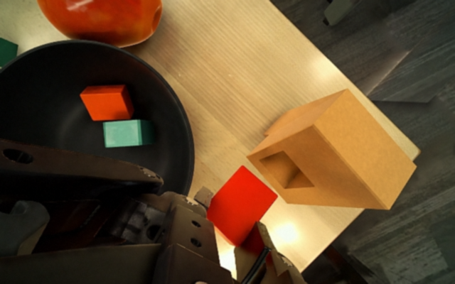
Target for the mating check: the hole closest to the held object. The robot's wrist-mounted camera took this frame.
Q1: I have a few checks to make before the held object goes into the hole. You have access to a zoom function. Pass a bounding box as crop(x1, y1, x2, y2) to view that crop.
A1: crop(170, 80, 350, 260)
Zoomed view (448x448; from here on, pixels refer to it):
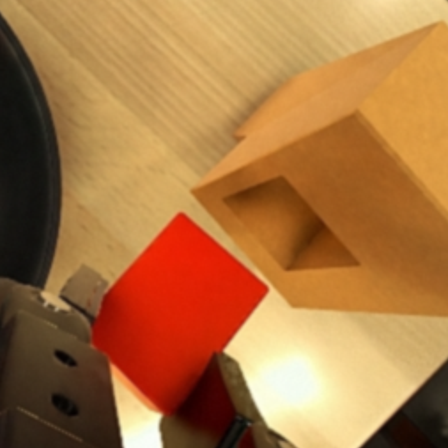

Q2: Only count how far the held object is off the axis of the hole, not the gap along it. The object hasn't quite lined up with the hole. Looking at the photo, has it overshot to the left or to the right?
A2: It has overshot to the left.

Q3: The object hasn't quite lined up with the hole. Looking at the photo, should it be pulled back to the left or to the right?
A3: It should be pulled back to the right.

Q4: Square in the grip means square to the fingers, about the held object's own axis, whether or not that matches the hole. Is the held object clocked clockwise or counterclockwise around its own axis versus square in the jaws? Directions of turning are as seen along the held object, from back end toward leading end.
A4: counterclockwise

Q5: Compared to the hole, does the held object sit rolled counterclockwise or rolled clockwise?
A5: counterclockwise

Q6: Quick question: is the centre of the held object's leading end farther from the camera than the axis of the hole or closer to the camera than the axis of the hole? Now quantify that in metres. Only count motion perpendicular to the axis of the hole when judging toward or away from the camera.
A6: closer, 0.0004 m

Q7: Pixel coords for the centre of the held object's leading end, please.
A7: (209, 263)

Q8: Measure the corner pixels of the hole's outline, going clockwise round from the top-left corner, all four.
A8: (220, 198), (282, 174), (362, 266), (284, 271)

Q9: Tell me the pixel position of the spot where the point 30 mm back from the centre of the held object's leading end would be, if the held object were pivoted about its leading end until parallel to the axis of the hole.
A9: (128, 348)

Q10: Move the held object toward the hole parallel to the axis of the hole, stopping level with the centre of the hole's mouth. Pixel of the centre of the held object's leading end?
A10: (262, 208)

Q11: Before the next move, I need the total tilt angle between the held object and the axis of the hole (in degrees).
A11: 4°
